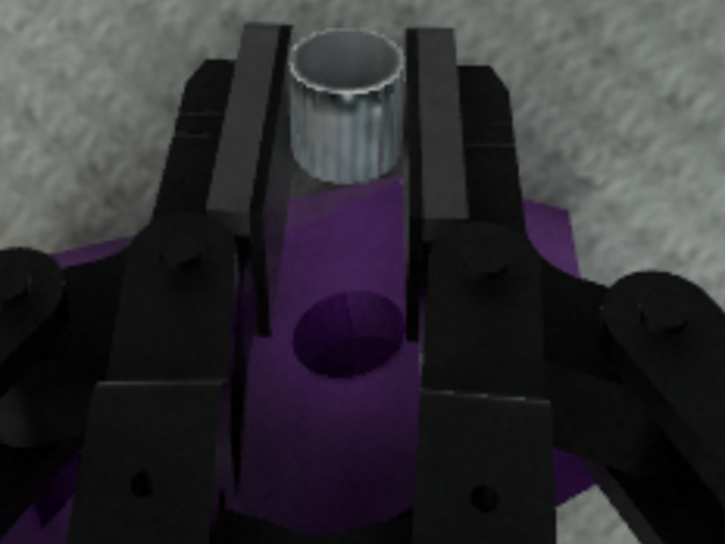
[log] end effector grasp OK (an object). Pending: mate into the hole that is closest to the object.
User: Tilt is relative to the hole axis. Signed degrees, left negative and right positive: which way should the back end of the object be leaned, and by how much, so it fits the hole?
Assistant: -10°
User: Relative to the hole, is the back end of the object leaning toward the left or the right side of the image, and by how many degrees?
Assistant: Toward the right side, 10 degrees
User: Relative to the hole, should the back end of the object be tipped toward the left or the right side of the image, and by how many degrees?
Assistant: Toward the left side, 10 degrees
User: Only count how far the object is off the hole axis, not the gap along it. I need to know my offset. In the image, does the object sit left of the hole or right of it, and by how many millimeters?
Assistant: Right of it, 5.5 mm
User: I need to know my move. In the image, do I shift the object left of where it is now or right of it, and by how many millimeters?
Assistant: Left of it, 5.5 mm
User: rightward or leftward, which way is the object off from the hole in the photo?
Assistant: rightward
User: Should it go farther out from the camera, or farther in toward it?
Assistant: Farther in toward the camera, 5.7 mm.
